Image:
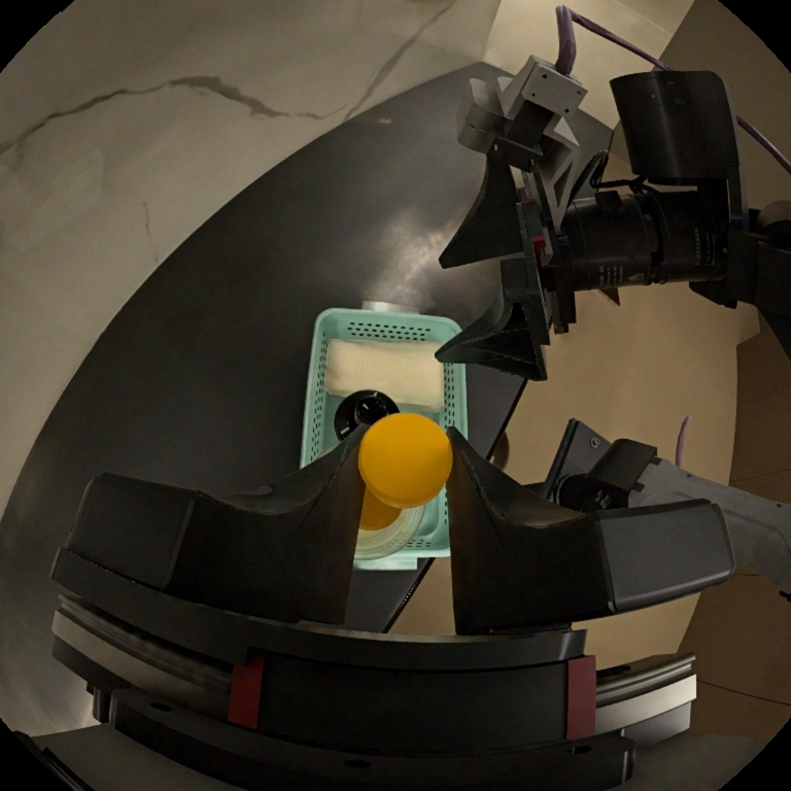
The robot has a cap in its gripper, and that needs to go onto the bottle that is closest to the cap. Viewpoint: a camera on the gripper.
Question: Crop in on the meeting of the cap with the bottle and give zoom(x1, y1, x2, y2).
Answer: zoom(290, 370, 480, 560)
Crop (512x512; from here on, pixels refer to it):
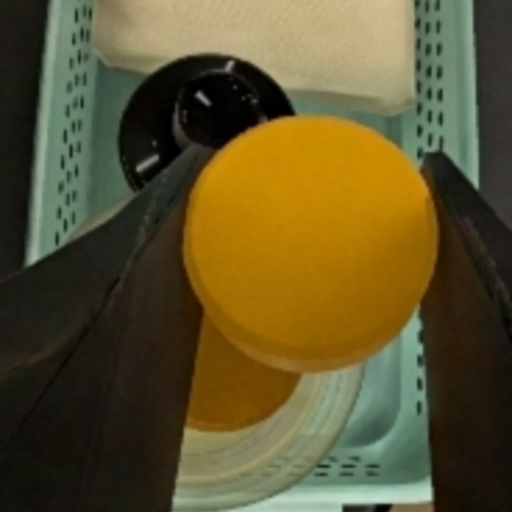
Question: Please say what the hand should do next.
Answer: Tilt the cap's rear end 9.9° to the right and 7.9° toward the bottom of the picture, pivoting on its leading end. Move the cap 1.11 cm to the left and 1.15 cm toward the bottom of the picture. Then slide it straight on.
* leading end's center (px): [311, 258]
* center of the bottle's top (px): [220, 342]
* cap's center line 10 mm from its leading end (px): [310, 240]
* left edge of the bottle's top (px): [135, 340]
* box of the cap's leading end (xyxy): [196, 151, 427, 373]
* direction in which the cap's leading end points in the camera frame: [0.04, 0.43, 0.90]
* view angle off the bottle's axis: 4.0°
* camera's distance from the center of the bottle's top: 15.6 cm
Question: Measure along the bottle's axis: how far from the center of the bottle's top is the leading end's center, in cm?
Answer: Can't tell exactly from nearly end-on: roughly 2.10 to 3.70 cm. A side view would settle it.
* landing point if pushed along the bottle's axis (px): [288, 273]
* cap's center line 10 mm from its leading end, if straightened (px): [323, 251]
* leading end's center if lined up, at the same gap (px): [232, 339]
